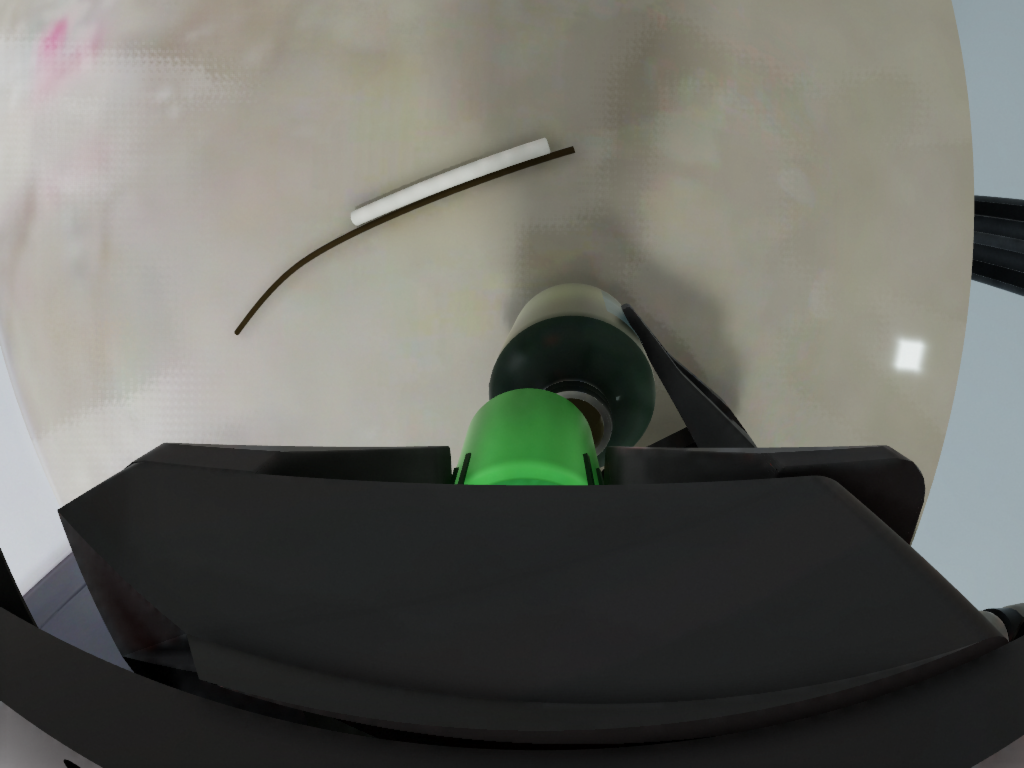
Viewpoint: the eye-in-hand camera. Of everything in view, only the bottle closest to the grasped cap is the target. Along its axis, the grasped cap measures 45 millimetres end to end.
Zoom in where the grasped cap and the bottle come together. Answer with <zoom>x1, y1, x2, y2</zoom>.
<zoom>400, 300, 650, 550</zoom>
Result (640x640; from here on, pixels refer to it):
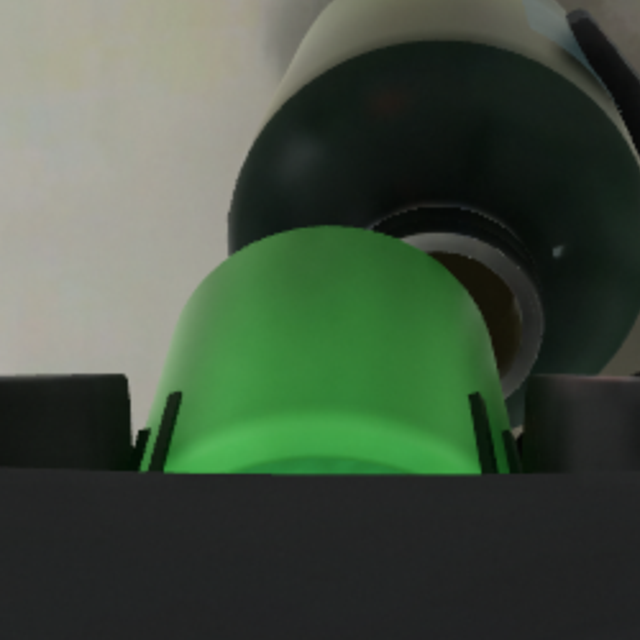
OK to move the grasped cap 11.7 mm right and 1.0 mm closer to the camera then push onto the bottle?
Not yet. Swing the grasped cap's rear end 5° left, pivoting on its leading end. Then make that move, and guide it straight on.
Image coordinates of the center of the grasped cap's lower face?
[330, 377]
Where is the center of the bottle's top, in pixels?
[437, 334]
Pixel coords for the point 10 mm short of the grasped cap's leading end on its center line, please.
[329, 421]
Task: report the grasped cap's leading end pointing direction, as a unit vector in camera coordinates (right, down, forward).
[0.05, -0.34, 0.94]
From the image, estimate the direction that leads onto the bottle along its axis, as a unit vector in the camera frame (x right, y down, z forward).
[0.13, -0.35, 0.93]
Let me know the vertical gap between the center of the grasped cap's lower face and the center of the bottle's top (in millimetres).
12.3
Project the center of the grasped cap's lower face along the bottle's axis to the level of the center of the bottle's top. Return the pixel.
[340, 330]
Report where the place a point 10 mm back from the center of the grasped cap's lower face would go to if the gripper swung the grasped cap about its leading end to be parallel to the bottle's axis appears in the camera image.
[321, 421]
